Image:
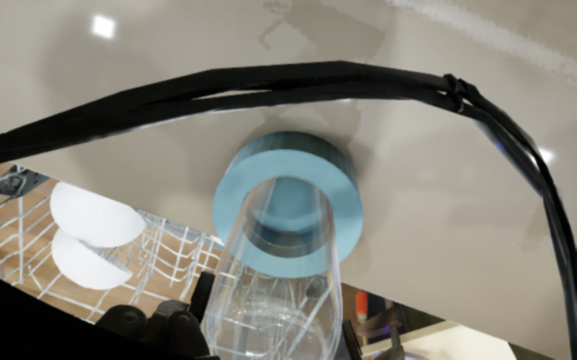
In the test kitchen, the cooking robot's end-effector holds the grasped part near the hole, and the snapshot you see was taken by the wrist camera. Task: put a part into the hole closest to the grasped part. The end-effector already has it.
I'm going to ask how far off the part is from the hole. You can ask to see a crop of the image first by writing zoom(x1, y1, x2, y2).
zoom(170, 60, 470, 360)
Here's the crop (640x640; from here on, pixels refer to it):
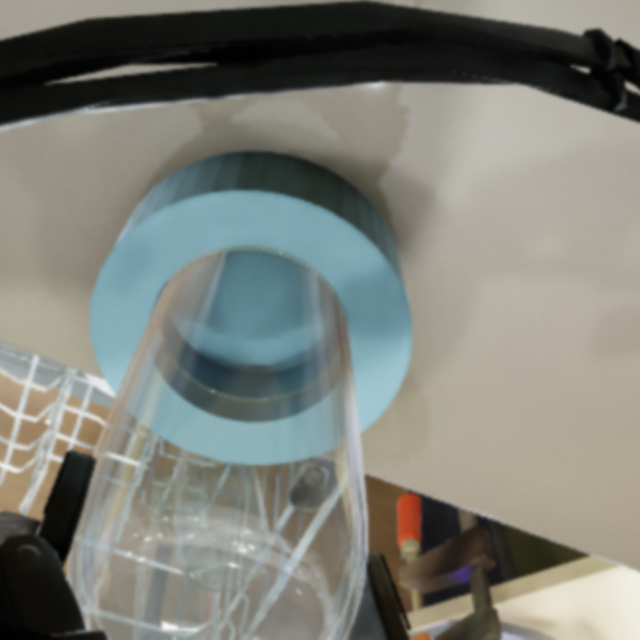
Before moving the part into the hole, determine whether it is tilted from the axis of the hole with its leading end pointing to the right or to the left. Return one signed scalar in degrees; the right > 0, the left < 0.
-1
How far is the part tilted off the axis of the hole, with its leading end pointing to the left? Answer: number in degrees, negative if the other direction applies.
1
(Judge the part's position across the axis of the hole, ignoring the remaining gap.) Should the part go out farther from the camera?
Yes
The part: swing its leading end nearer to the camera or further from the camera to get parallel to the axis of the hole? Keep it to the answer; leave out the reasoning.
Further
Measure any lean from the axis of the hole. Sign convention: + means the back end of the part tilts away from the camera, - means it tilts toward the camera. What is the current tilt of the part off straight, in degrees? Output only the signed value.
+3
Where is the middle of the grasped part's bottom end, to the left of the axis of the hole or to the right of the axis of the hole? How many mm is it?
0 mm
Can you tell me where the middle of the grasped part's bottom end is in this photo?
(250, 327)
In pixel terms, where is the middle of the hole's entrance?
(248, 341)
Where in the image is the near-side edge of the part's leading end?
(263, 245)
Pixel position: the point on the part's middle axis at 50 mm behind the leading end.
(236, 426)
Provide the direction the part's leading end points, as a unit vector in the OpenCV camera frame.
[0.08, -0.49, 0.87]
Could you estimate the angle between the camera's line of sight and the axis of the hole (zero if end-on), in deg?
33°
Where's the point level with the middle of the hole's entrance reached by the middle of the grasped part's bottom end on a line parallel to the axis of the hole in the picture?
(251, 321)
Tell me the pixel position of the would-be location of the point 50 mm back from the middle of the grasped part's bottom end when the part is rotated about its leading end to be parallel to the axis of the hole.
(235, 420)
